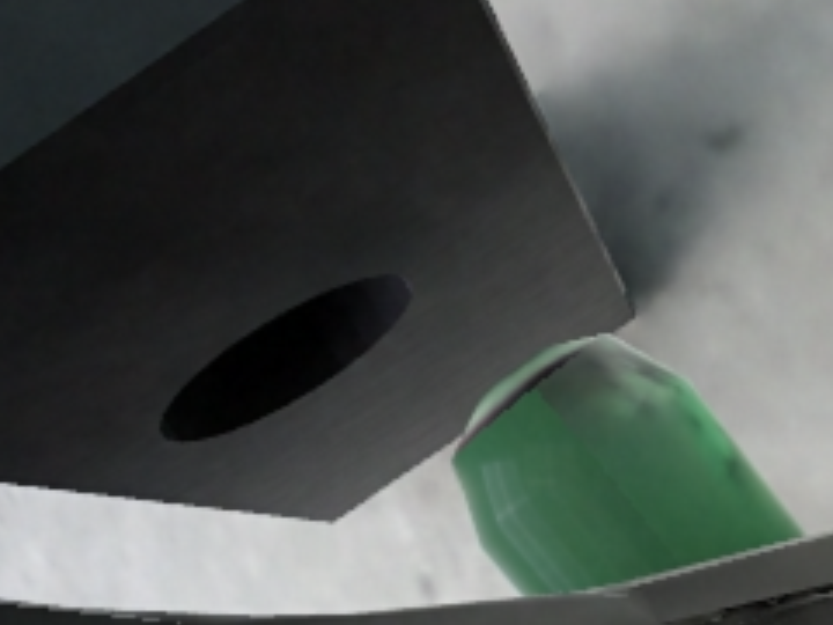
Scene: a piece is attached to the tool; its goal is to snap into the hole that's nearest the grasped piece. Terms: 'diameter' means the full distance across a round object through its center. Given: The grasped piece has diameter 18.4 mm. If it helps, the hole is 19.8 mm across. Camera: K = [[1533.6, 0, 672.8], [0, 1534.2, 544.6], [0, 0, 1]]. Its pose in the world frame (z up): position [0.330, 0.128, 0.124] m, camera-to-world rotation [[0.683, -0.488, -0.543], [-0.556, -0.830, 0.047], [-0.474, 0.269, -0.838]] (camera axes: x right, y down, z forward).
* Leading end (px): [512, 375]
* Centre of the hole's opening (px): [290, 360]
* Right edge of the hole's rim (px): [412, 283]
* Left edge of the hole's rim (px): [166, 439]
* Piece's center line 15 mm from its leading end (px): [649, 544]
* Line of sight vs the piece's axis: 86 deg
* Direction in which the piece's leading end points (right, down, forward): [-0.63, -0.78, -0.08]
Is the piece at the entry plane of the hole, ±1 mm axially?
No
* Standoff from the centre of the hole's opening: 10 mm
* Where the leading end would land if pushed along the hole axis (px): [436, 261]
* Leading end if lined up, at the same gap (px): [365, 474]
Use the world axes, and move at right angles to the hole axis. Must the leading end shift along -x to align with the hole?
Yes
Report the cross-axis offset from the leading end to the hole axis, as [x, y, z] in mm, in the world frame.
[-10.4, 0.0, 6.4]
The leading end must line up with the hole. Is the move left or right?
Left
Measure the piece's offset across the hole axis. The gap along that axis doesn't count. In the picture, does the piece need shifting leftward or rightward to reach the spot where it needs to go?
It needs shifting leftward.
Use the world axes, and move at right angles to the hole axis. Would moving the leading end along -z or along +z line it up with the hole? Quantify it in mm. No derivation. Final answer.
+z, 6 mm
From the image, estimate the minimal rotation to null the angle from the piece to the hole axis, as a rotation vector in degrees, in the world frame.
[-9, 0, 0]
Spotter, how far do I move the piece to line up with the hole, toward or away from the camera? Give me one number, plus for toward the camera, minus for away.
-1 mm
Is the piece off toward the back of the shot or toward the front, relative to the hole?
Toward the front
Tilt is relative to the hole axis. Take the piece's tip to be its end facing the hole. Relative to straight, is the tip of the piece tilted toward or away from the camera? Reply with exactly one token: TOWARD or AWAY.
TOWARD
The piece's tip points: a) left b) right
a
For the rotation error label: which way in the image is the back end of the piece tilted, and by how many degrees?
Right, 6°
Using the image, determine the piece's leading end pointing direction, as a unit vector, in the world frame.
[-0.01, 0.99, 0.15]
